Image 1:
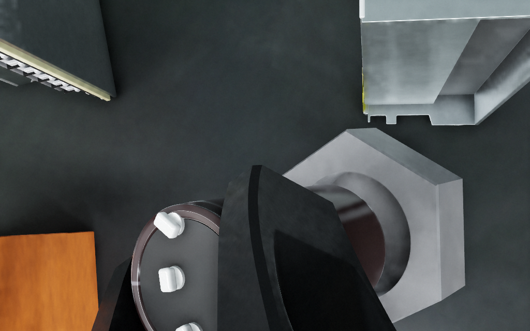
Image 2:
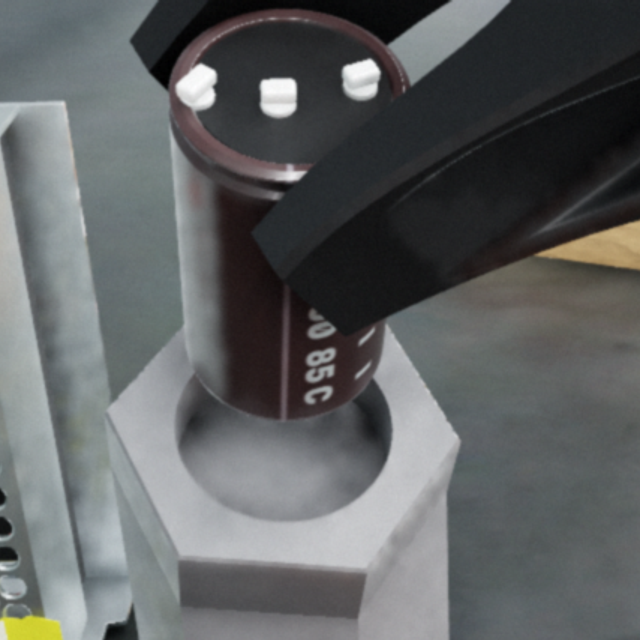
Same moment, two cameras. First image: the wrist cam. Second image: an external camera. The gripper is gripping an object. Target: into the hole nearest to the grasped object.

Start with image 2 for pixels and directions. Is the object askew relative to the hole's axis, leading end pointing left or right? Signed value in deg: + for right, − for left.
1.4
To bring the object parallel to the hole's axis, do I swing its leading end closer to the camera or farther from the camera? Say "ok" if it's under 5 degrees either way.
ok
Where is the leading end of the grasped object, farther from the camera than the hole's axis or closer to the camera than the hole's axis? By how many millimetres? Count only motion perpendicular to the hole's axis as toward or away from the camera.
Farther, 4.1 mm
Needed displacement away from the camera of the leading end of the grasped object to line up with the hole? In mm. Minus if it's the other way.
-4.1
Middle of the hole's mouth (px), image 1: [349, 236]
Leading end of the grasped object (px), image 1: [331, 244]
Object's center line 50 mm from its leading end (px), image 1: [185, 287]
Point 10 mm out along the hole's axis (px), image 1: [329, 242]
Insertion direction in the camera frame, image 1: [0.59, -0.07, 0.80]
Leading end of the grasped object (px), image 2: [284, 343]
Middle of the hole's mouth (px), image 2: [284, 425]
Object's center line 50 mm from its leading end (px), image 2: [291, 87]
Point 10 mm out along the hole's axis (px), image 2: [286, 389]
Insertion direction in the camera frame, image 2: [-0.11, 0.52, 0.85]
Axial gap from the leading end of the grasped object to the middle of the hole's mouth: 15.8 mm
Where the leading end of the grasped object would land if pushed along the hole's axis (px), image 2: [280, 402]
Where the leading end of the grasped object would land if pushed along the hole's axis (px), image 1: [363, 234]
